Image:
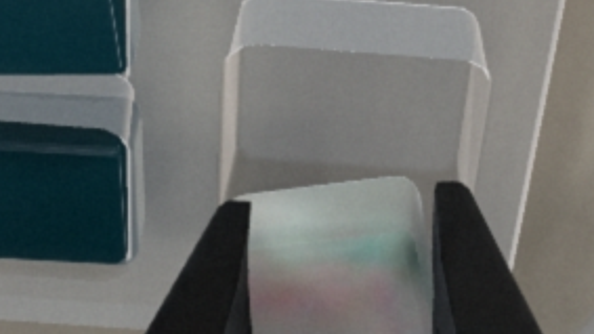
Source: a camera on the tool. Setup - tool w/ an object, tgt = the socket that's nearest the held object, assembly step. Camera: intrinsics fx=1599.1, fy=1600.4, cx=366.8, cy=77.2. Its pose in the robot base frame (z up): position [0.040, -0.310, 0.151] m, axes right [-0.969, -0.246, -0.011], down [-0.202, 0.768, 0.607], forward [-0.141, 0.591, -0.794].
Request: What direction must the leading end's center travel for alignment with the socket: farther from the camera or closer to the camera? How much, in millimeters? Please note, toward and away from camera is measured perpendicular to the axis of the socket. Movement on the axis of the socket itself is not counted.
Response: Closer, 4 mm
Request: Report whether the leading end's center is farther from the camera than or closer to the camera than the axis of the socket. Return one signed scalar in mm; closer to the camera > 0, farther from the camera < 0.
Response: -4
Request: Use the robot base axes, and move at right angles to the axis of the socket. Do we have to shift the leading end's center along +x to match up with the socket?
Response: No
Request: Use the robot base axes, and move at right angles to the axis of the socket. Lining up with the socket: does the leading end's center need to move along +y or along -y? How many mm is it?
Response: -y, 4 mm
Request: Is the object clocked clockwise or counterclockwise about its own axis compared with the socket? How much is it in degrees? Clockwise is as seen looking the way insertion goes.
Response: Counterclockwise, 15°
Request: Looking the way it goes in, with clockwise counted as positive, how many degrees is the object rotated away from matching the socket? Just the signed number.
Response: -15
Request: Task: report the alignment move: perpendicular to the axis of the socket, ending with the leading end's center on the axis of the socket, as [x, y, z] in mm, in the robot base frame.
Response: [-0.7, -3.9, 0.0]
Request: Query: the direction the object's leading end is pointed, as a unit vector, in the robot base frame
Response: [0.01, 0.00, -1.00]
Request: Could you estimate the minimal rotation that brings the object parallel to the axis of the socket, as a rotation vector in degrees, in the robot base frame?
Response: [0, 0, 0]
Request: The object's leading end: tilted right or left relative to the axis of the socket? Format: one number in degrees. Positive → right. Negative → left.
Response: 0
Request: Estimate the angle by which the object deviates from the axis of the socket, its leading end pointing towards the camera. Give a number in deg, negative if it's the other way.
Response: 0
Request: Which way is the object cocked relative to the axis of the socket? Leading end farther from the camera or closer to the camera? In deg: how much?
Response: 0°
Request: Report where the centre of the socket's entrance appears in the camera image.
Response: (350, 151)
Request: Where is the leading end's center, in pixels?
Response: (333, 241)
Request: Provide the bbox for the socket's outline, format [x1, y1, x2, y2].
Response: [216, 44, 496, 249]
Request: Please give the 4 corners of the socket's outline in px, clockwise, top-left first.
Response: (224, 44), (496, 65), (464, 249), (216, 230)
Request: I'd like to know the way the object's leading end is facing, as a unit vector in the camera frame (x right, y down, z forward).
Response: [0.01, -0.61, 0.79]
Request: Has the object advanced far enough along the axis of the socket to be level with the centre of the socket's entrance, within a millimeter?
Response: No
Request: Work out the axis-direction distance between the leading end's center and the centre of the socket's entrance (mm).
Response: 11 mm
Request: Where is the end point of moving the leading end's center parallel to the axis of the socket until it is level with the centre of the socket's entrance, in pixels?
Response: (336, 175)
